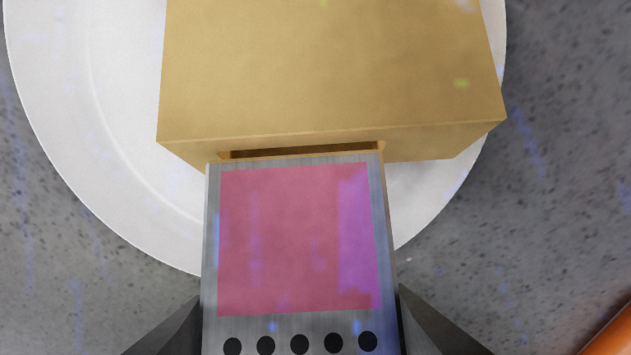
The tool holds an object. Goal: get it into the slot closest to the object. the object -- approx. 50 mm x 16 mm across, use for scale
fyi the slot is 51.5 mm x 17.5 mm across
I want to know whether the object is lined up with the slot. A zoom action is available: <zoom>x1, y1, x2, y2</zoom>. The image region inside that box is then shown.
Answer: <zoom>160, 35, 480, 355</zoom>
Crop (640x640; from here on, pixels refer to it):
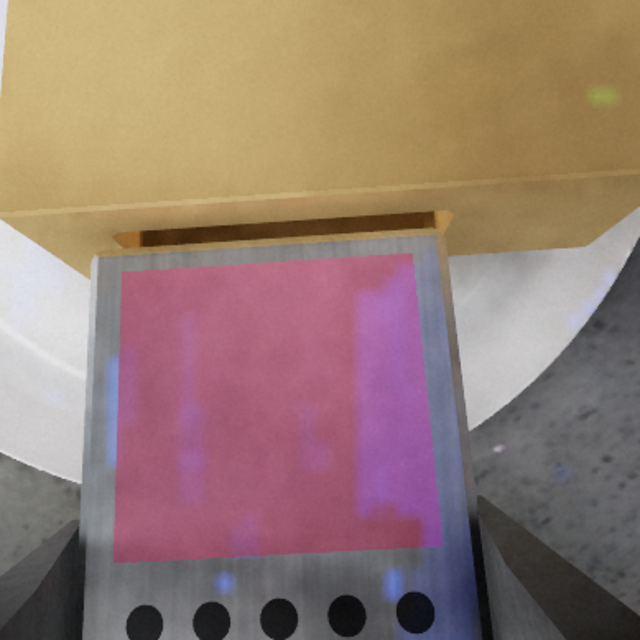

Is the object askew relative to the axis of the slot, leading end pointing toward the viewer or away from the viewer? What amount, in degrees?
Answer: away, 1°

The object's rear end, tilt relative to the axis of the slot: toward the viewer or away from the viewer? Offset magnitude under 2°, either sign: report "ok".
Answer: ok

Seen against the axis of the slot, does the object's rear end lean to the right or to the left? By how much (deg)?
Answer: 0°

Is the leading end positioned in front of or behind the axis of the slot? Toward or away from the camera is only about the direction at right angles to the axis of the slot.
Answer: in front

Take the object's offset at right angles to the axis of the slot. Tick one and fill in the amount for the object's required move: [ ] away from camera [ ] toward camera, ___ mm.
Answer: Away from camera, 4.7 mm
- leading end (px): (271, 253)
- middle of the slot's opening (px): (285, 240)
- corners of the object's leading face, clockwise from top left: (88, 247), (445, 223), (428, 258), (126, 277)
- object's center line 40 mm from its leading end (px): (282, 536)
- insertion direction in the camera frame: [-0.06, -0.97, 0.25]
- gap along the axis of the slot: 3.5 mm
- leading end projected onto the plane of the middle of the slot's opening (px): (270, 231)
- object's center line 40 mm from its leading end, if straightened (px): (284, 535)
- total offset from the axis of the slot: 5.3 mm
